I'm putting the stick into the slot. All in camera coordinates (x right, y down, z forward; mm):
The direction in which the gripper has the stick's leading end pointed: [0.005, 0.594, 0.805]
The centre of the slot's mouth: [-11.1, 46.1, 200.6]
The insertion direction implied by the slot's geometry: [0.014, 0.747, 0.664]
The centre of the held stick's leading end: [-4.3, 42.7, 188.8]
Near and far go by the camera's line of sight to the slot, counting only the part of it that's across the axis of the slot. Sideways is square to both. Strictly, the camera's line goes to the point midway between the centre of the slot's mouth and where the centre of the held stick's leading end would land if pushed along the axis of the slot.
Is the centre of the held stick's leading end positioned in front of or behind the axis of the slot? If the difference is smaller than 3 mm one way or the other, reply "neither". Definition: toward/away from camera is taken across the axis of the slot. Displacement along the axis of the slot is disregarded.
in front

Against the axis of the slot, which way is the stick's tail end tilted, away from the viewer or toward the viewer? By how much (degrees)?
toward, 12°

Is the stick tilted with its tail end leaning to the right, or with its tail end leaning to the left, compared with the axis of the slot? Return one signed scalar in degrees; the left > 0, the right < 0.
1

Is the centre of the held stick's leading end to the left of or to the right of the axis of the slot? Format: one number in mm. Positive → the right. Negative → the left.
6.3
